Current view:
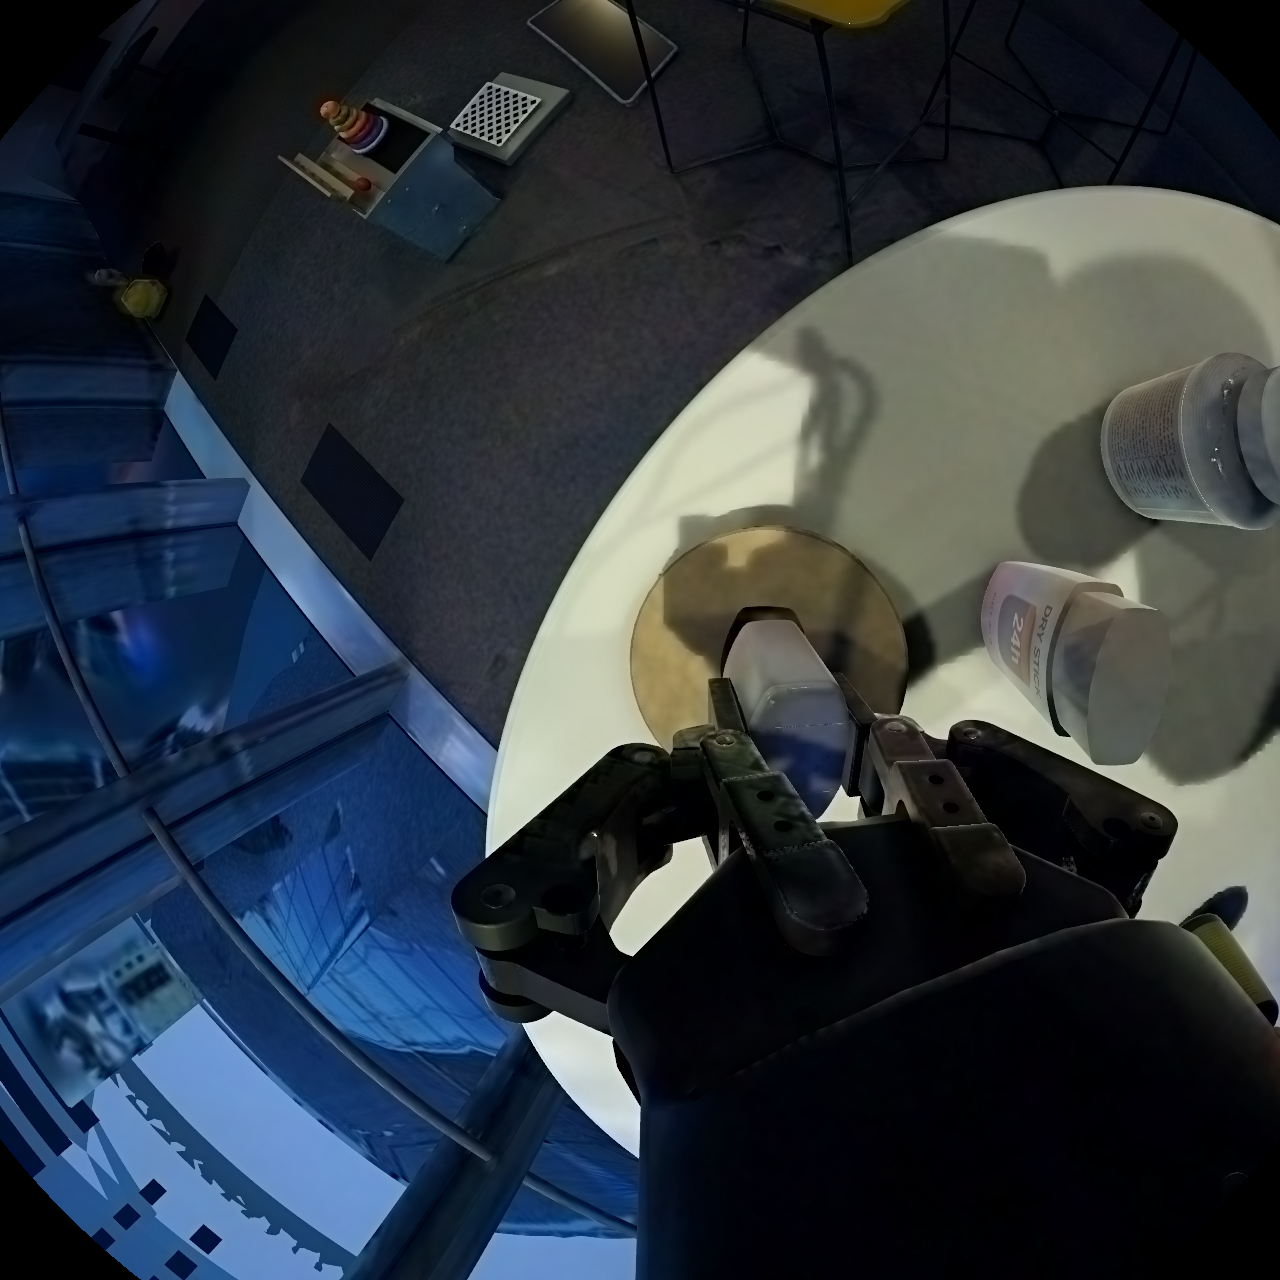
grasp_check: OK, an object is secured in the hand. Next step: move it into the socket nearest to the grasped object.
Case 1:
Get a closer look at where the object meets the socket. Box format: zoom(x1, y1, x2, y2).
zoom(650, 540, 970, 860)
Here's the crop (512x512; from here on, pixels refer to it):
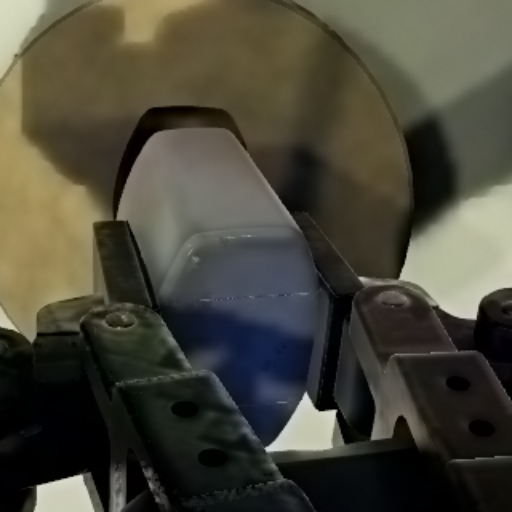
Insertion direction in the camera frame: [0.31, -0.23, 0.92]

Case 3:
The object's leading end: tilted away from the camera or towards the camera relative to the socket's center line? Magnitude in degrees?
Towards, 6.7°

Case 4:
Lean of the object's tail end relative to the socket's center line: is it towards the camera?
No
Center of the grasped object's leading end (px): (186, 232)
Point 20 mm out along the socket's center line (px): (176, 240)
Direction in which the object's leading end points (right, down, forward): [0.01, -0.41, 0.91]
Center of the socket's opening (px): (185, 212)

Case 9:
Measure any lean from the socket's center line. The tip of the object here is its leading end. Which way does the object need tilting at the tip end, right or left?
Right

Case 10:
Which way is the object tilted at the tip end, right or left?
Left
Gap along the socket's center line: 22.8 mm
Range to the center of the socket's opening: 20.4 cm

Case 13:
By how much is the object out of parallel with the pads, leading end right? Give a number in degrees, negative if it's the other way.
-0.7
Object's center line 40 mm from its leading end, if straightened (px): (162, 308)
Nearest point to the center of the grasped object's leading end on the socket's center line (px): (174, 244)
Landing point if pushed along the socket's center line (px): (196, 201)

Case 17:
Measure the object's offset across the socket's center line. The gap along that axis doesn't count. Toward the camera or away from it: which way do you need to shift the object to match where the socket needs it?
Away

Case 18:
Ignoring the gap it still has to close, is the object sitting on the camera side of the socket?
Yes
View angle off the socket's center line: 17.3°
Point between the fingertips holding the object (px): (198, 265)
